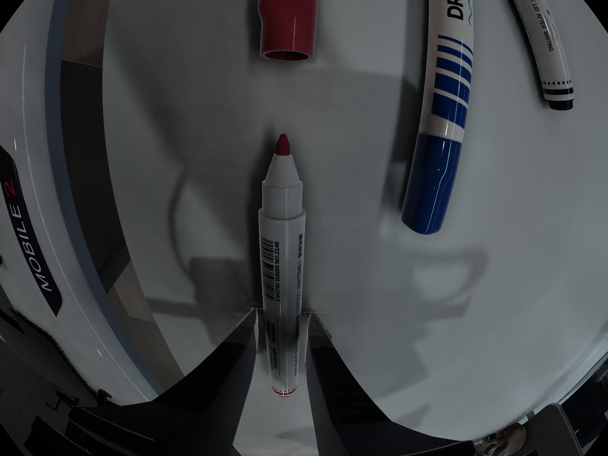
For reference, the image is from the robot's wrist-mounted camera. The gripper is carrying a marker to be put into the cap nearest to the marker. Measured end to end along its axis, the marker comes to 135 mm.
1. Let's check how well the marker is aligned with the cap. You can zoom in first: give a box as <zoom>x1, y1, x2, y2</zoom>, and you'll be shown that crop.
<zoom>140, 0, 400, 260</zoom>
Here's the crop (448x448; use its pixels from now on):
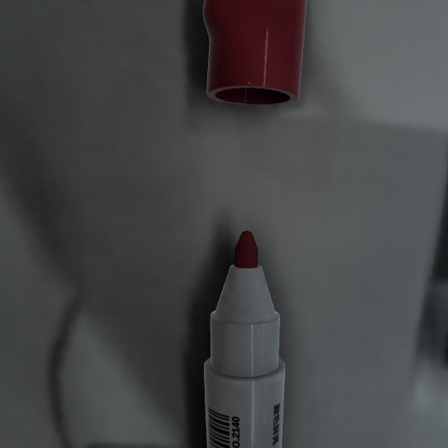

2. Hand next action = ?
It's lined up and straight, so slide it straight in.
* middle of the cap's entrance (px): [252, 96]
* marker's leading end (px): [246, 230]
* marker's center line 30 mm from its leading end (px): [244, 395]
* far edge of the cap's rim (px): [252, 103]
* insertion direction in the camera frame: [0.06, -0.90, -0.44]
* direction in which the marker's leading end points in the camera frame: [0.04, -0.90, -0.44]
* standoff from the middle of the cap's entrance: 23.0 mm
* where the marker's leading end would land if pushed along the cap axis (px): [254, 94]
